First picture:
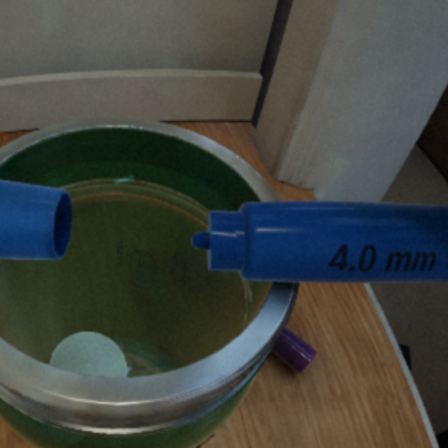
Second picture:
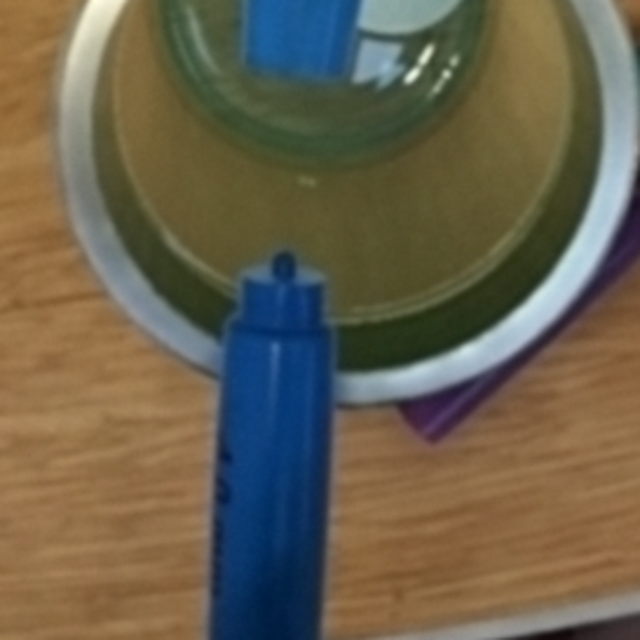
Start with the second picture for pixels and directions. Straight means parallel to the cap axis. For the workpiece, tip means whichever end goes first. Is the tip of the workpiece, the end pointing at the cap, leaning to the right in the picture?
No
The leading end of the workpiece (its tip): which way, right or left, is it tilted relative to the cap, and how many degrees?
Left, 3°
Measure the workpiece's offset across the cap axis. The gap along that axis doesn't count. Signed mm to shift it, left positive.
1.6 mm
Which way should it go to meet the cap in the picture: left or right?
Left
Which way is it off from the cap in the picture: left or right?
Right
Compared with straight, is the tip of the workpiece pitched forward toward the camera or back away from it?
The tip is pitched back away from the camera.
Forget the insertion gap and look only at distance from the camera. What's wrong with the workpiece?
Too far from the camera.
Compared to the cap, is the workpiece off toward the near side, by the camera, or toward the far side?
Toward the far side, 3.1 mm.
